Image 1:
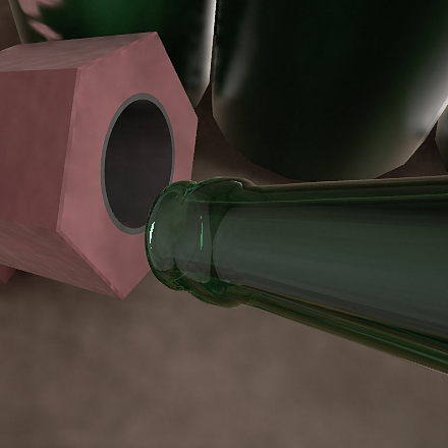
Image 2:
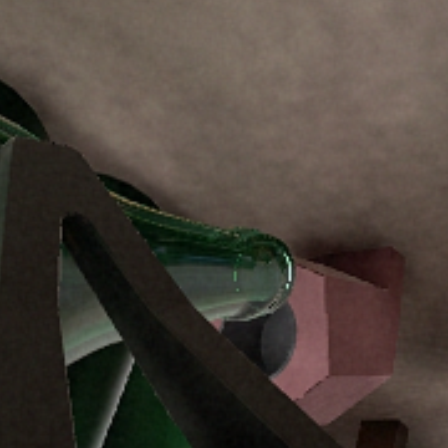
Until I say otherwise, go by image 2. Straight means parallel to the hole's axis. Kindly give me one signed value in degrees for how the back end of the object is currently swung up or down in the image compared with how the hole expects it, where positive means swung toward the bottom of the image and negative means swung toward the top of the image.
+7.4°
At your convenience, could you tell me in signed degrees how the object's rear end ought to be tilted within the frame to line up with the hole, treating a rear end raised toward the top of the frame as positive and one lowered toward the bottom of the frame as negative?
+7.4°
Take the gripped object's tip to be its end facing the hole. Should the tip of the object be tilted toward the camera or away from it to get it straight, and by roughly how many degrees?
Toward the camera, 4.3°
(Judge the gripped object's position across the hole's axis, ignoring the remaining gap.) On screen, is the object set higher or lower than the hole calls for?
higher
